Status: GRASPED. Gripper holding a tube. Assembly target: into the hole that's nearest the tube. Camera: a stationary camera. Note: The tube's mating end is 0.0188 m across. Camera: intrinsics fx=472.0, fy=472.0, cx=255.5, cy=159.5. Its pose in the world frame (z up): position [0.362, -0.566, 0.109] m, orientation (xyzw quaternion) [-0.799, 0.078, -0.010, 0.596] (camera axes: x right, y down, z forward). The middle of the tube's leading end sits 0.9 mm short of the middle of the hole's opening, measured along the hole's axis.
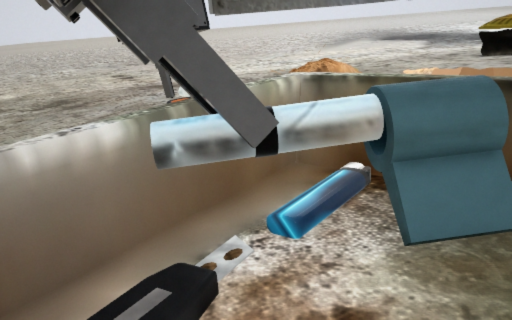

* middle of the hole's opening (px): [376, 129]
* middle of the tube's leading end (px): [375, 116]
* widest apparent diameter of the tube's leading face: 46 px
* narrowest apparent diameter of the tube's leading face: 16 px
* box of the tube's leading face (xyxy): [367, 93, 384, 139]
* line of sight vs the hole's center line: 69.1°
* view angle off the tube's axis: 70.0°
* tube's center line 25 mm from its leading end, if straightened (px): [315, 123]
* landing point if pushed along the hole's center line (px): [377, 116]
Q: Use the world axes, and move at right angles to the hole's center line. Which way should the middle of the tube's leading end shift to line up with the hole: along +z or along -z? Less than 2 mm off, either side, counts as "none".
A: -z
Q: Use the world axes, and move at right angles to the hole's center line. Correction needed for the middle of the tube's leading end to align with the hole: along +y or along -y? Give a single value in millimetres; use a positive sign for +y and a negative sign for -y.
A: 1.2
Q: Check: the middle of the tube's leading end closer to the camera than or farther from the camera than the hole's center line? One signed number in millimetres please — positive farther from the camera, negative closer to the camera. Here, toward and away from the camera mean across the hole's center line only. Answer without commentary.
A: -2.6
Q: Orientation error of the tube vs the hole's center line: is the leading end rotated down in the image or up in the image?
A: up
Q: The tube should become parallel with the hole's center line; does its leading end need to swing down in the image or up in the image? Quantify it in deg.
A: 1.7° down
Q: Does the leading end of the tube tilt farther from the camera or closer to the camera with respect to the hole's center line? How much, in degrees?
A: 0.9° closer
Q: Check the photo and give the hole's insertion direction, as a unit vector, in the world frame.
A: [1.00, 0.00, 0.00]
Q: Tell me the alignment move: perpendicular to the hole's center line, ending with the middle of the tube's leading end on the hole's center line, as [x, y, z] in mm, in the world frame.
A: [0.0, 1.2, -5.8]
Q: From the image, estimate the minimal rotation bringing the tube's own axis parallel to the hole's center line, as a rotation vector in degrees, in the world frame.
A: [0, 2, 0]
